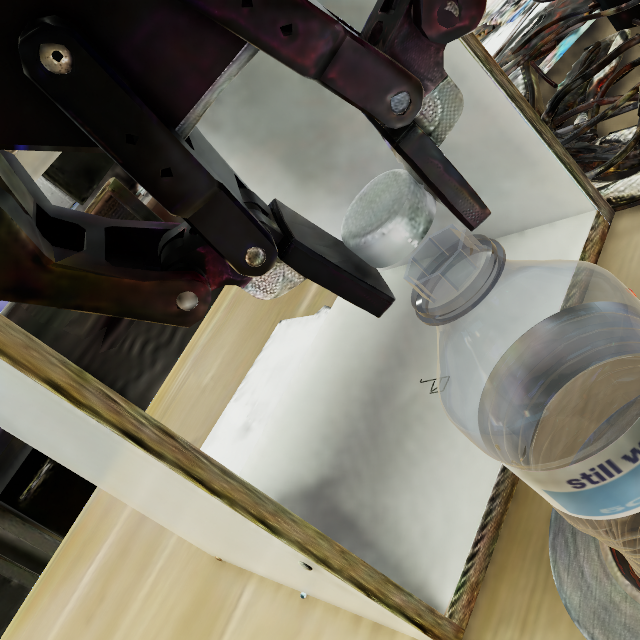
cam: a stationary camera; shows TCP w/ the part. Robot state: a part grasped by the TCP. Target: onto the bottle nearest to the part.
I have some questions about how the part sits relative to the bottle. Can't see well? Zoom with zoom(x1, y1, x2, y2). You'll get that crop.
zoom(350, 150, 530, 330)
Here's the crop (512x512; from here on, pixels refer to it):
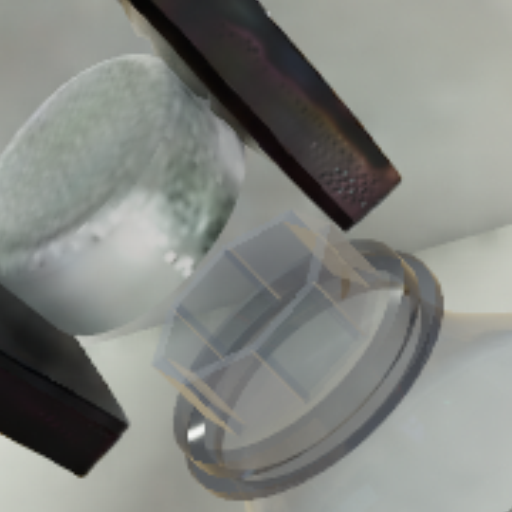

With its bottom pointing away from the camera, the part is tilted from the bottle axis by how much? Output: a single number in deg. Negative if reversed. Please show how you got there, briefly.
If it were straight, the part would be seen about 68° from end-on
It's seen about 61° from end-on
Its upper end leans 68 - 61 = 7° towards the camera, so its bottom points away from the camera
=> 7

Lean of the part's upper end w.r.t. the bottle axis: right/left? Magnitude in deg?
left, 4 degrees

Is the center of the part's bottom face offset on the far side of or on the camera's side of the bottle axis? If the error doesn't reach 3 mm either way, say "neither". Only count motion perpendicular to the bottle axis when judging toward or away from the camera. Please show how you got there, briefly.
Bottom at (140, 224), bottle at (239, 294)
Gap along the axis ≈ 8.3 mm
Pushed straight on, it lands at (195, 280)
Its miss has a component of 41.4 px away from the camera
Scale that way ≈ 4.48 px/mm
Offset = 41.4 / 4.48 = 9.2 mm
=> far side

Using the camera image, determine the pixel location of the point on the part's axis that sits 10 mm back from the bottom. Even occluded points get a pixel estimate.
(69, 164)

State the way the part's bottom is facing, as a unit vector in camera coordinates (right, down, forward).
[0.72, 0.50, 0.48]

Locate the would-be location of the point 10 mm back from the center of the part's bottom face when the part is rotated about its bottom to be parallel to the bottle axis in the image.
(71, 155)
